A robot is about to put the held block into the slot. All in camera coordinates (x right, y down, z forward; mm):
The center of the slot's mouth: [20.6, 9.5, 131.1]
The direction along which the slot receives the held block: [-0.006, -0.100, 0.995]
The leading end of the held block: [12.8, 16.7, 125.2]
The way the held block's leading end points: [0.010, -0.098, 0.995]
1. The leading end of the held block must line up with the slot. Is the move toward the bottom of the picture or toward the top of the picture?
Up

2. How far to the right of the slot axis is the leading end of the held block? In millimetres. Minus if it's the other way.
-7.8

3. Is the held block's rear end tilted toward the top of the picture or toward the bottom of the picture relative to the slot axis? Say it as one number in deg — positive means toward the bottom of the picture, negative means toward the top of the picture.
0

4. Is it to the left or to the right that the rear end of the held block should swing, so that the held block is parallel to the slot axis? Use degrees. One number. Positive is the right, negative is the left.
1
